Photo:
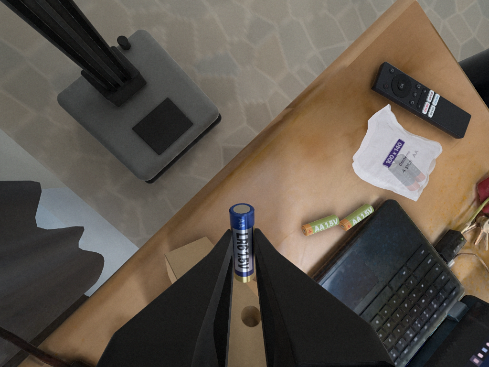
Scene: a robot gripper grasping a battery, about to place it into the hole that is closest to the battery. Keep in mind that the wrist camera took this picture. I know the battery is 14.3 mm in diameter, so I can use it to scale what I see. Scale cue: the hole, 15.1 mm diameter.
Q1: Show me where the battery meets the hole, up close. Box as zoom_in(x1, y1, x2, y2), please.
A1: zoom_in(150, 187, 330, 367)
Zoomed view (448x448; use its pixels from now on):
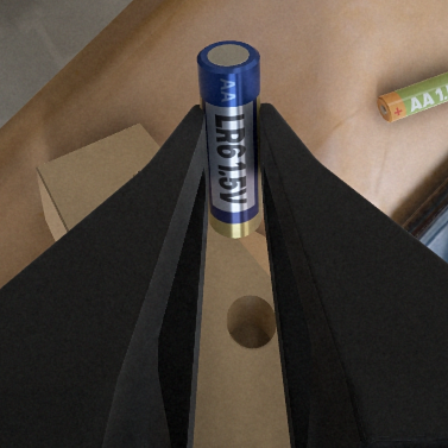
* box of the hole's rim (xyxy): [226, 295, 276, 348]
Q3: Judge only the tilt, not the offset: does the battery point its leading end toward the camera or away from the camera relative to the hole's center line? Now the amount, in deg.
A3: toward, 1°
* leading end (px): (235, 217)
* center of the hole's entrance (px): (251, 320)
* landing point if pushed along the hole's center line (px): (231, 313)
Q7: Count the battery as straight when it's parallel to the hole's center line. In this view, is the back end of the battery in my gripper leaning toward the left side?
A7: Yes
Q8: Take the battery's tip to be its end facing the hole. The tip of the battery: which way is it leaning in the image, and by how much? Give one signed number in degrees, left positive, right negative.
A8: -4°
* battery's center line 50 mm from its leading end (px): (228, 55)
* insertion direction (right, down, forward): [-0.03, 0.91, 0.41]
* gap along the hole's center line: 41.1 mm
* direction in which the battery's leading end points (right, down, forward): [0.03, 0.92, 0.38]
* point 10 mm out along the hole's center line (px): (253, 299)
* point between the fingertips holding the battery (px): (233, 123)
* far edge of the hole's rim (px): (252, 295)
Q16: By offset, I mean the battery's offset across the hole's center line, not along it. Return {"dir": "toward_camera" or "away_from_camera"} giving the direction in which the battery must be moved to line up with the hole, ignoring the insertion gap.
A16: {"dir": "toward_camera"}
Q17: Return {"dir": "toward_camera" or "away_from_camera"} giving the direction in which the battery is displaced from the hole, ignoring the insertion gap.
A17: {"dir": "away_from_camera"}
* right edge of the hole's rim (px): (276, 323)
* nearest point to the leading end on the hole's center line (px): (258, 224)
